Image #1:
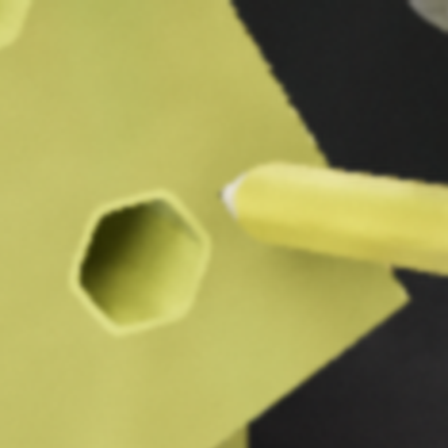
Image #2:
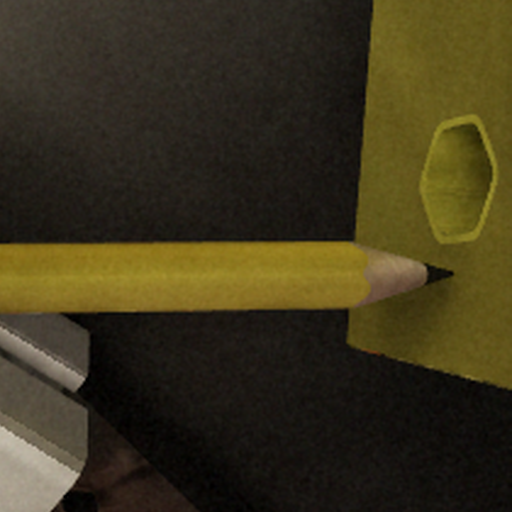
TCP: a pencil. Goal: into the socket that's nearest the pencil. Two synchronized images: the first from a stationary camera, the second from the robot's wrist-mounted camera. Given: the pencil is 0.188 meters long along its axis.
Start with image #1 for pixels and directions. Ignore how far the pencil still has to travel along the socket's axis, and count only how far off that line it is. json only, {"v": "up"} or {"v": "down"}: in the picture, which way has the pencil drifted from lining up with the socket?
{"v": "up"}

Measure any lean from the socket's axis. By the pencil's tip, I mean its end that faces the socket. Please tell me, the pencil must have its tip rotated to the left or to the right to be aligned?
To the left.

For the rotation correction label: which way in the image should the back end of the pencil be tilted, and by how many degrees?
Right, 2°

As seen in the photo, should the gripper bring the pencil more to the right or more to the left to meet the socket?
It should bring it more to the left.

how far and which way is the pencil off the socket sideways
7.9 mm right

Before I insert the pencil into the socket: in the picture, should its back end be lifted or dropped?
Dropped

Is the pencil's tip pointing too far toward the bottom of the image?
Yes

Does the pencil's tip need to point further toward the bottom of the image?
No
